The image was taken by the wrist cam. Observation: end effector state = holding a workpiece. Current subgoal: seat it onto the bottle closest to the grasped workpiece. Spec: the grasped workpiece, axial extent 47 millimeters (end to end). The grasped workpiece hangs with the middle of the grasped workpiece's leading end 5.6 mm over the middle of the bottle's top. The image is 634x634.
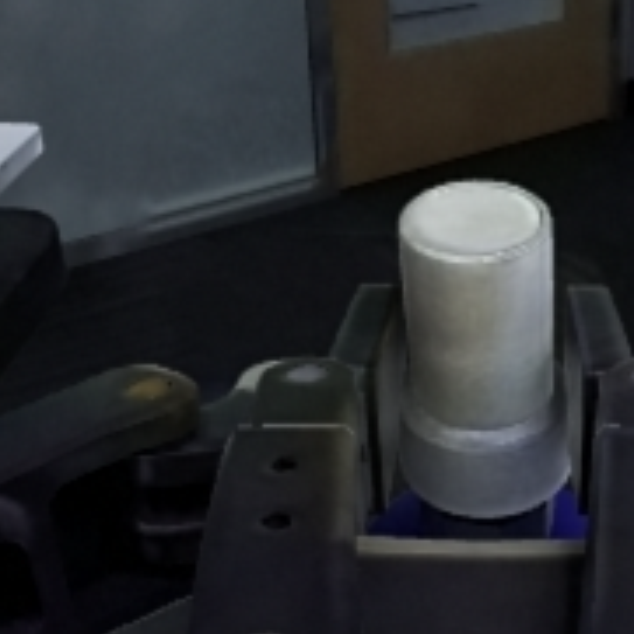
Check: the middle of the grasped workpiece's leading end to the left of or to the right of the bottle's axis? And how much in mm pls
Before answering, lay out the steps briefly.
Leading end at (486, 454), bottle at (487, 480)
Gap along the axis ≈ 5.6 mm
Pushed straight on, it lands at (487, 479)
Its miss has a component of 0.1 px to the left
Scale that way ≈ 5.91 px/mm
Offset = 0.1 / 5.91 = 0.0 mm
So: 0.0 mm
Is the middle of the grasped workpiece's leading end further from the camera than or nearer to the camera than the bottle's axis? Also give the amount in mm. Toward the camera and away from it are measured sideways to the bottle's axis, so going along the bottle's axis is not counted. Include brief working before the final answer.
Leading end at (486, 454), bottle at (487, 480)
Gap along the axis ≈ 5.6 mm
Pushed straight on, it lands at (487, 479)
Its miss has a component of 1.0 px further from the camera
Scale that way ≈ 3.87 px/mm
Offset = 1.0 / 3.87 = 0.3 mm
So: Further, 0.3 mm
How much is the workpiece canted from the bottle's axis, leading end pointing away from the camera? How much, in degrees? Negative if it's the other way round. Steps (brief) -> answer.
If it were straight, the workpiece would be seen about 49° from end-on
It's seen about 44° from end-on
Its rear end leans 49 - 44 = 5° nearer to the camera, so its leading end points further from the camera
So: +5
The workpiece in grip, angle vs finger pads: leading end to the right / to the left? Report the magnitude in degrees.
Right, 1°
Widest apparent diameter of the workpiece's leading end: 173 px
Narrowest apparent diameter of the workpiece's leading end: 120 px
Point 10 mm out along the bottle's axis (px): (486, 435)
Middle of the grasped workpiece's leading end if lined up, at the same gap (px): (486, 455)
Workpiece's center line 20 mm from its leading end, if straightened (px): (485, 357)
